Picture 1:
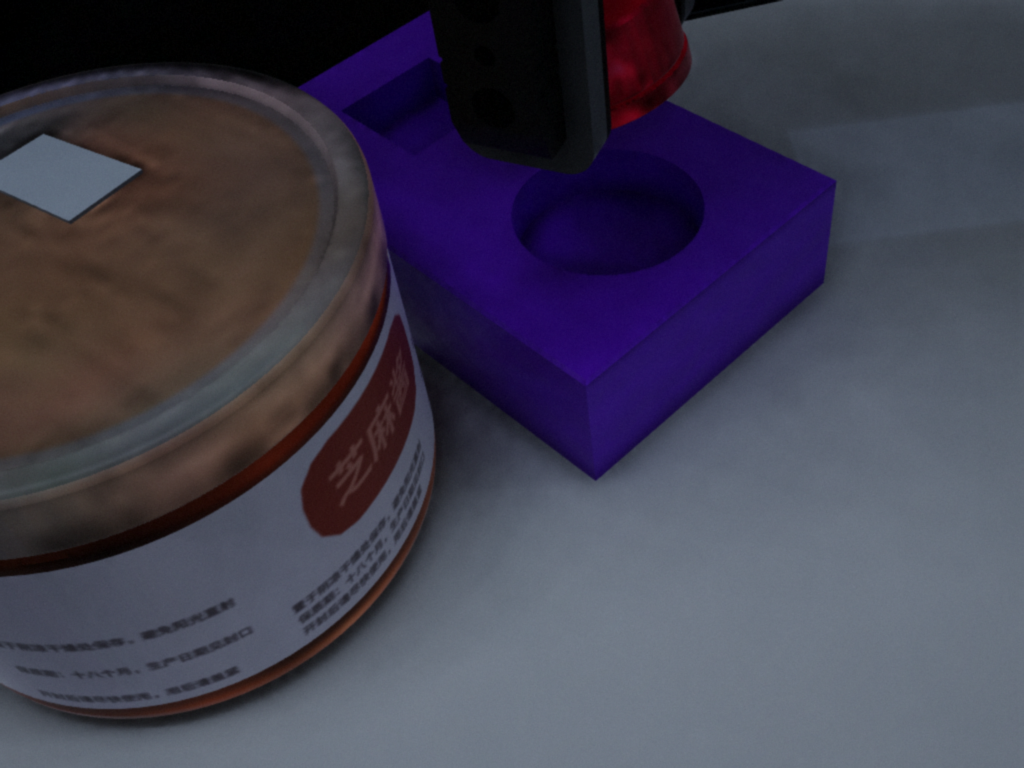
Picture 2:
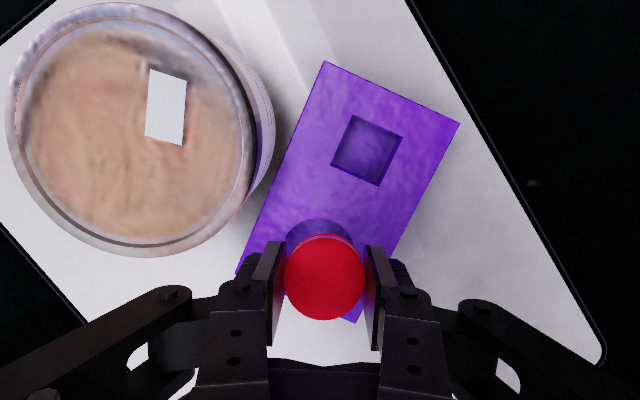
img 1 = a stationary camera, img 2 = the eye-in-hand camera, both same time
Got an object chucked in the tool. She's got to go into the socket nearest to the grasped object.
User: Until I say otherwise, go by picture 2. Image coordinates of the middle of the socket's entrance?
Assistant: (317, 253)
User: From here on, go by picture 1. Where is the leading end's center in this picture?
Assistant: (597, 84)
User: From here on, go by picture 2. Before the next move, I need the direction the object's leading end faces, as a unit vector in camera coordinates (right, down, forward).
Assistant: [0.02, -0.01, 1.00]
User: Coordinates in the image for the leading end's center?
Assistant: (324, 272)
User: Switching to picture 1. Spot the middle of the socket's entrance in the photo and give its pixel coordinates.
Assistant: (606, 208)
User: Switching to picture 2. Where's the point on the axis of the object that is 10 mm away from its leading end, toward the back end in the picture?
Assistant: (324, 277)
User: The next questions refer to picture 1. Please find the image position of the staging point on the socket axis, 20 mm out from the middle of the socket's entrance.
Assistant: (599, 110)
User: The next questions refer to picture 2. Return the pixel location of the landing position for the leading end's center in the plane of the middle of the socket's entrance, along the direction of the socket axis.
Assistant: (325, 250)
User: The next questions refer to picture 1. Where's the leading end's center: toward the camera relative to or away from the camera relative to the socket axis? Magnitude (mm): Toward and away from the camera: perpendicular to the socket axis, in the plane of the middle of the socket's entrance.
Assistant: 3.6 mm away
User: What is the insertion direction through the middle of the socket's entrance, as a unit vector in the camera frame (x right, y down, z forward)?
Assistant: [0.12, 0.65, 0.75]
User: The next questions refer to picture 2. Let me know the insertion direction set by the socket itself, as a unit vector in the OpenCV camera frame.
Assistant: [0.03, -0.25, 0.97]
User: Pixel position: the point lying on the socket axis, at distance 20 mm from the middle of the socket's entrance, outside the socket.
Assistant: (316, 273)
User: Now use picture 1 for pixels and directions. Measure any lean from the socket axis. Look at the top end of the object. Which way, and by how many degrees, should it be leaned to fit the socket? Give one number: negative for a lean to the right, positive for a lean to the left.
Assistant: -13°
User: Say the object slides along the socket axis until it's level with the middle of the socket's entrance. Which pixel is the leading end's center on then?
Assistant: (605, 195)
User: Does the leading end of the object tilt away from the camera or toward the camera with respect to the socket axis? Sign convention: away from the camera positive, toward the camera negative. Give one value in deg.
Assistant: -6
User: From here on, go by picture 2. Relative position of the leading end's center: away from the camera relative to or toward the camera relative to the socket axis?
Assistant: toward
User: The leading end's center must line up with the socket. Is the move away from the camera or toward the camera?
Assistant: away
